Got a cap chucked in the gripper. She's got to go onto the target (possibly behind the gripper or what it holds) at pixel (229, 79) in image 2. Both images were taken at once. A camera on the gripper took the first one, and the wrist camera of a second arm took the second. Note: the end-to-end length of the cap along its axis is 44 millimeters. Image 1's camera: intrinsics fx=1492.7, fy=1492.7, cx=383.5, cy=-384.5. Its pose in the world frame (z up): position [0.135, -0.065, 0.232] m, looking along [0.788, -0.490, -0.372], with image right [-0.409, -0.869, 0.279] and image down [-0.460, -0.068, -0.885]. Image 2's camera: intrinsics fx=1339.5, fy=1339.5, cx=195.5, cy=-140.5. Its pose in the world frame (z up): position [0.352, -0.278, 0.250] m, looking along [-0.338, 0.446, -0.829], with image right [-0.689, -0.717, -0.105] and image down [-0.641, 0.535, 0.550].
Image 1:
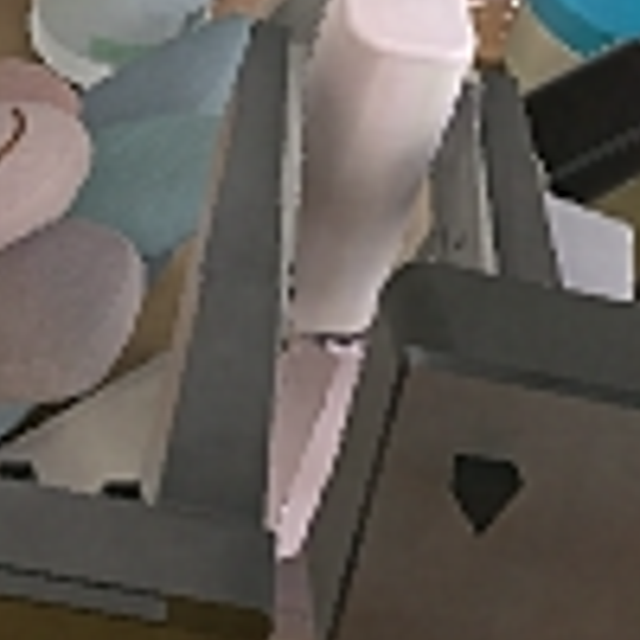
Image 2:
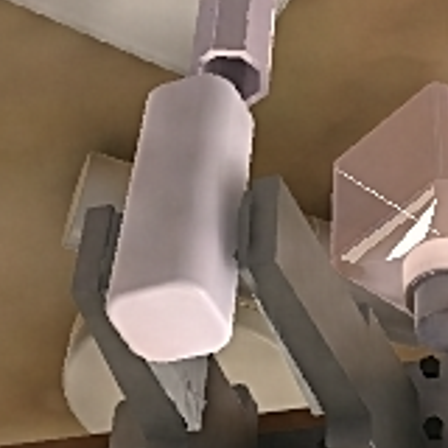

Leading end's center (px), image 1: (309, 280)
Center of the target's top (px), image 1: (337, 308)
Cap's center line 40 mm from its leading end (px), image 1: (399, 27)
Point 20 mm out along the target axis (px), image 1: (381, 193)
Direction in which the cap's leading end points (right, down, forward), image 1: [-0.28, 0.89, 0.36]
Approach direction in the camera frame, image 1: [-0.28, 0.89, 0.37]
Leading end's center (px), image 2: (200, 112)
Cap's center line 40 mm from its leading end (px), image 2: (170, 305)
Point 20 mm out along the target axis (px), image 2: (218, 166)
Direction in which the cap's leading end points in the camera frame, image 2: [0.11, -0.54, 0.84]
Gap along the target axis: 5.2 mm
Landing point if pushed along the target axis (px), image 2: (203, 90)
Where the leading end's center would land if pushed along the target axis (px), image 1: (298, 309)
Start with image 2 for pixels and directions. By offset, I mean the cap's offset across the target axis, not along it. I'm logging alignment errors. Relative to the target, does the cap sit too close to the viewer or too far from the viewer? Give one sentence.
It sits too far from the viewer.
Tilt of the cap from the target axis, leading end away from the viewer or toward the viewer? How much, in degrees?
Away, 1°
